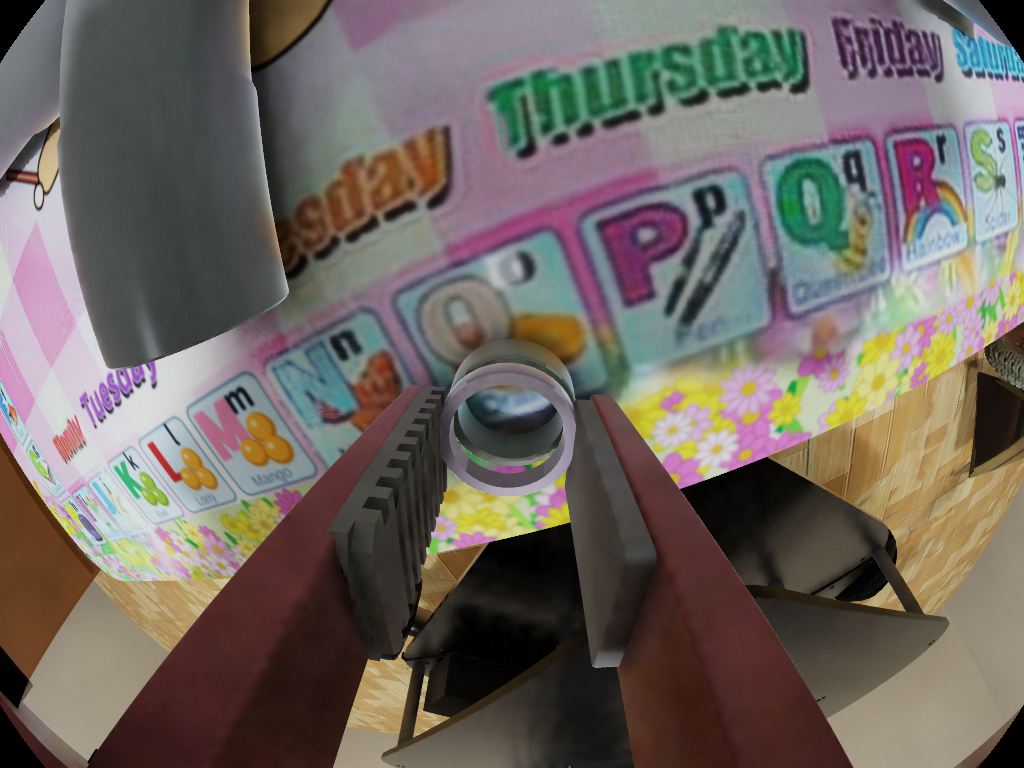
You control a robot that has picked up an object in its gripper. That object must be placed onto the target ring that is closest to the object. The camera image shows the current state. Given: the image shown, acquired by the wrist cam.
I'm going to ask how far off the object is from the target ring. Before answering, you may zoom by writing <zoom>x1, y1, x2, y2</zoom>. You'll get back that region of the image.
<zoom>390, 260, 640, 510</zoom>
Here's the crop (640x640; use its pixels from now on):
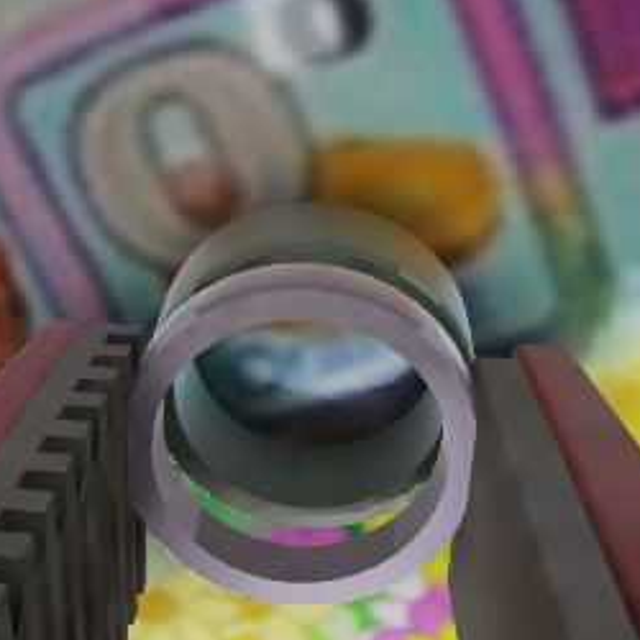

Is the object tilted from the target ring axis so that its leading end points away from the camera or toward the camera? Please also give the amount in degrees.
away, 7°

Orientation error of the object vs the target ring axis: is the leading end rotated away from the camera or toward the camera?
away

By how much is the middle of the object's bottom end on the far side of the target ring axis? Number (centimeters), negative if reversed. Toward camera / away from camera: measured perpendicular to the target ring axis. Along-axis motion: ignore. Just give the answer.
-0.03

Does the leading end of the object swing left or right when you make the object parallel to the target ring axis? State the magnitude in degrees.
0°

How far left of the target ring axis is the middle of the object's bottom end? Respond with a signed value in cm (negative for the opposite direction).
0.04

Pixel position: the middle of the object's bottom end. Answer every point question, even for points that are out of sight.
x=302, y=427

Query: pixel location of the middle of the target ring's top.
x=310, y=400

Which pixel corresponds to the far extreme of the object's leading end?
x=290, y=571

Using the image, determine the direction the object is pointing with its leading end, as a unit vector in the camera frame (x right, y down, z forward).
[0.03, -0.35, 0.94]

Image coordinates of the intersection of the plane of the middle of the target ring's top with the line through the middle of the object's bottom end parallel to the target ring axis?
x=305, y=396
